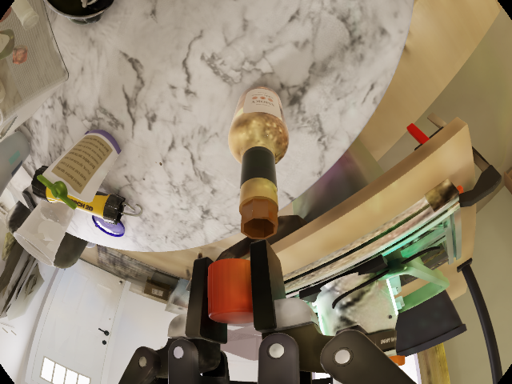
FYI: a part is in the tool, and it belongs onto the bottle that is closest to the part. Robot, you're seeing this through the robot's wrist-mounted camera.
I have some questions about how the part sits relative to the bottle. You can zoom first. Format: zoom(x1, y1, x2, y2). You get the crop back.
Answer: zoom(150, 200, 310, 360)
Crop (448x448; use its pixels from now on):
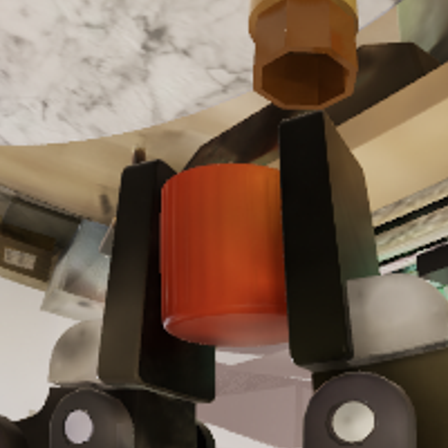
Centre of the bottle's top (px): (305, 80)
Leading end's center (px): (237, 198)
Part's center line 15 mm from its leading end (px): (237, 289)
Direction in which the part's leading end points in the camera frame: [-0.05, -0.67, 0.74]
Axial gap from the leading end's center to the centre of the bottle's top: 22 mm
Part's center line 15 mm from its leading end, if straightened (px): (231, 289)
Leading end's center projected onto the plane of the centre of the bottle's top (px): (245, 88)

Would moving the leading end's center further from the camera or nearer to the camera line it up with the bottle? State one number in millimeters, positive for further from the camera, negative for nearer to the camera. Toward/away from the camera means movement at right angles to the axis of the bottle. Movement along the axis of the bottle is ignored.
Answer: -3

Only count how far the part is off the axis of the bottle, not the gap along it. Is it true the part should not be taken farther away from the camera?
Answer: Yes

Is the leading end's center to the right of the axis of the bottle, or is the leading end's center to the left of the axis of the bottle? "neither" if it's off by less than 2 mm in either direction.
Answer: Left

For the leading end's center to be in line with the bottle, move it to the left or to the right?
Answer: Right

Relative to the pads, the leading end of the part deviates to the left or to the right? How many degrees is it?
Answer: 1 deg right
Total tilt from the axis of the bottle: 3 deg
